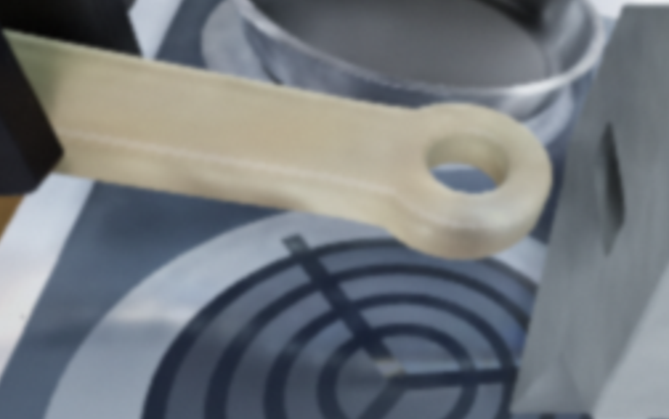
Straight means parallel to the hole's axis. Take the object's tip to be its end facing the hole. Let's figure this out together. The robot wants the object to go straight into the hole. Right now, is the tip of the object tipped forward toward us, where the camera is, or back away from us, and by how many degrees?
Forward toward us, 3.7 degrees.

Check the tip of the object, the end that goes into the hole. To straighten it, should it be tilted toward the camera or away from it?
Away from it

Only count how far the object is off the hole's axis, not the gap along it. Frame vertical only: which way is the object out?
Toward the bottom

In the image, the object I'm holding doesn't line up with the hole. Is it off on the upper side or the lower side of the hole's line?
lower

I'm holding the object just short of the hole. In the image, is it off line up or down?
down

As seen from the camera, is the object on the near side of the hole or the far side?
near

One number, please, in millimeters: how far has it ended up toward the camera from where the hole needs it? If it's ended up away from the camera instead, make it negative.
+4.1 mm

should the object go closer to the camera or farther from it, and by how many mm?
farther from the camera, 4.1 mm
